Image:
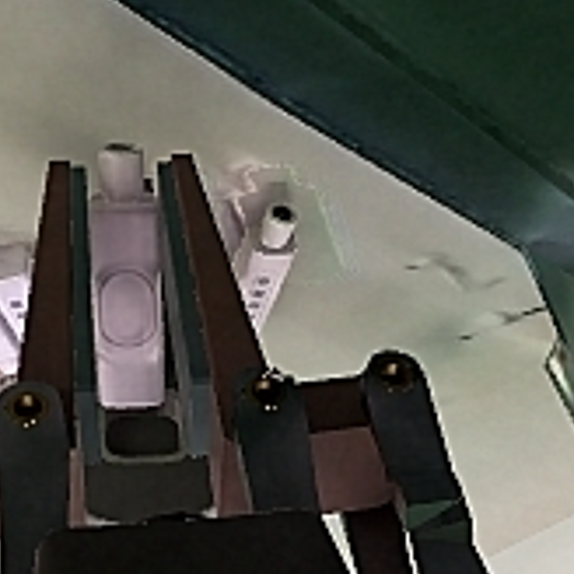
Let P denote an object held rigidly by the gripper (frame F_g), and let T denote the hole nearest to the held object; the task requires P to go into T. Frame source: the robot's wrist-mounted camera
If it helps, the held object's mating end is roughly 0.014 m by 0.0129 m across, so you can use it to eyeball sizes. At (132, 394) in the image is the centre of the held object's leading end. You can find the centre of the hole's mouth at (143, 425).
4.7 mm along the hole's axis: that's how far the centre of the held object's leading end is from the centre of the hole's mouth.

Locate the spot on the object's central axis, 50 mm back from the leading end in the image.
(121, 179)

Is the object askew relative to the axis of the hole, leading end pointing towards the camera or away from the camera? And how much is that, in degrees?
Towards, 29°

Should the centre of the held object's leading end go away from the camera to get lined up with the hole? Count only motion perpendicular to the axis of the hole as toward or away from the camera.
No

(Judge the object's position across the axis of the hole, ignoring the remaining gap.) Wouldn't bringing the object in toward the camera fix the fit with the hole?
Yes

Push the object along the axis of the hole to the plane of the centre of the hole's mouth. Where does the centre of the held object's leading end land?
(132, 404)

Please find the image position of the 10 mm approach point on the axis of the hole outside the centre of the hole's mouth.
(143, 404)

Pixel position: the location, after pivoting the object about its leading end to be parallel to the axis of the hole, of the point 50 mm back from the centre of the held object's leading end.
(128, 255)
